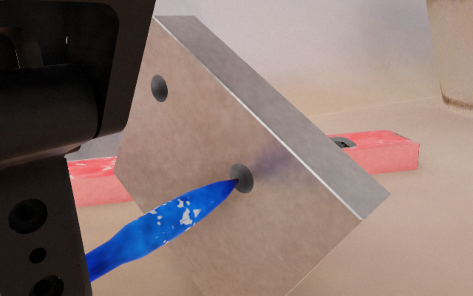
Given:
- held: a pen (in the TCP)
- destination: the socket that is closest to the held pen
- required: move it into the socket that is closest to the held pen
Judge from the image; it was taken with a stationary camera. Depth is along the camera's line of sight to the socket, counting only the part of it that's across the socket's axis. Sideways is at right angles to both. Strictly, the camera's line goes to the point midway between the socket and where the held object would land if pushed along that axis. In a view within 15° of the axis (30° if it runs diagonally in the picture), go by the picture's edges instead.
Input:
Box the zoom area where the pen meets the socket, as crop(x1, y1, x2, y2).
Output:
crop(160, 140, 280, 260)
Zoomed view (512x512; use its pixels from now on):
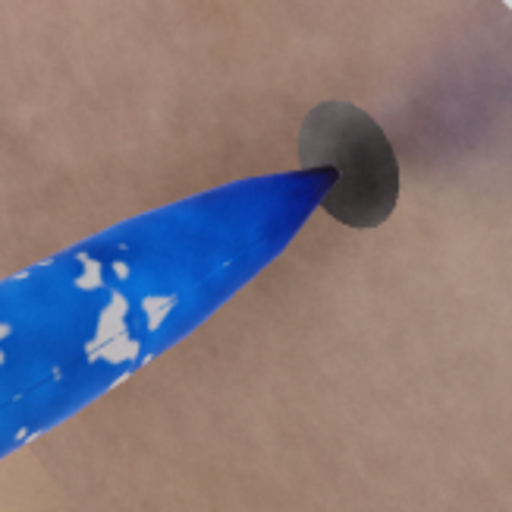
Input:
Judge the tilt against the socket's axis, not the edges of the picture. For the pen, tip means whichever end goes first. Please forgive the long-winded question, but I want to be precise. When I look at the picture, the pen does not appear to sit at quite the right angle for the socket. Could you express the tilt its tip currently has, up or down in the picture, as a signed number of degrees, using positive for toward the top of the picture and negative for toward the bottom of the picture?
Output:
+3.5°
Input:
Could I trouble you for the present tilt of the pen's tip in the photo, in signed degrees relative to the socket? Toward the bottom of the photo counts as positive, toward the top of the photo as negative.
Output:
-3.5°
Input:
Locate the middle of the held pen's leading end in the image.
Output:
(333, 172)
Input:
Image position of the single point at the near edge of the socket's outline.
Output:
(390, 143)
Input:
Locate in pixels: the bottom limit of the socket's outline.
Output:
(376, 226)
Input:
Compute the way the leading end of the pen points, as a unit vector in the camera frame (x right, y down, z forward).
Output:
[0.66, -0.32, 0.68]
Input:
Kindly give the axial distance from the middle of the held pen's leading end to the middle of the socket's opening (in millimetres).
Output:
2 mm
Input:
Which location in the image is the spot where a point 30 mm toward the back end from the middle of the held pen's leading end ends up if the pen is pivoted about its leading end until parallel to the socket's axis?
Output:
(64, 302)
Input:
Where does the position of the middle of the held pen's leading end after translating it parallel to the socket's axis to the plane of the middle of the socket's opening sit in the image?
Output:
(349, 165)
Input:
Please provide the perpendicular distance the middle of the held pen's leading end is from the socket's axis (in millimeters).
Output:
0 mm
